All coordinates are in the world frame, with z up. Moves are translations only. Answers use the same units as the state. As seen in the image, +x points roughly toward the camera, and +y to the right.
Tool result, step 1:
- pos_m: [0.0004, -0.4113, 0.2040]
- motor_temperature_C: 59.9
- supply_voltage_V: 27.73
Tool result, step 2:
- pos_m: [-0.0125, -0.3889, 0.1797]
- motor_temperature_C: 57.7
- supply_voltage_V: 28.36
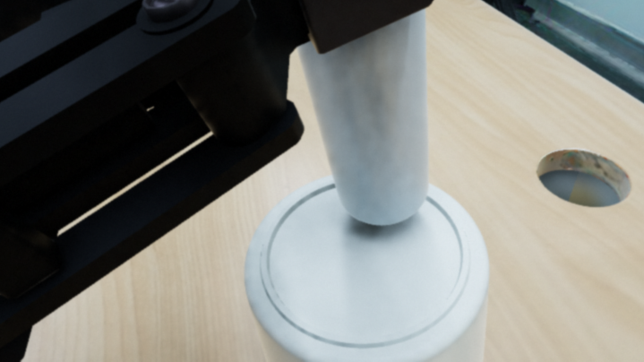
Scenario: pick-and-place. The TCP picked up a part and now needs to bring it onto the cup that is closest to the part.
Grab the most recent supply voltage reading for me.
28.36 V

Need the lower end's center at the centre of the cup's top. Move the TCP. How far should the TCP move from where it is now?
[0.0121, -0.0051, -0.0107]

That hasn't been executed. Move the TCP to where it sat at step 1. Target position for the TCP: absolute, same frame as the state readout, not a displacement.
[0.0004, -0.4113, 0.2040]
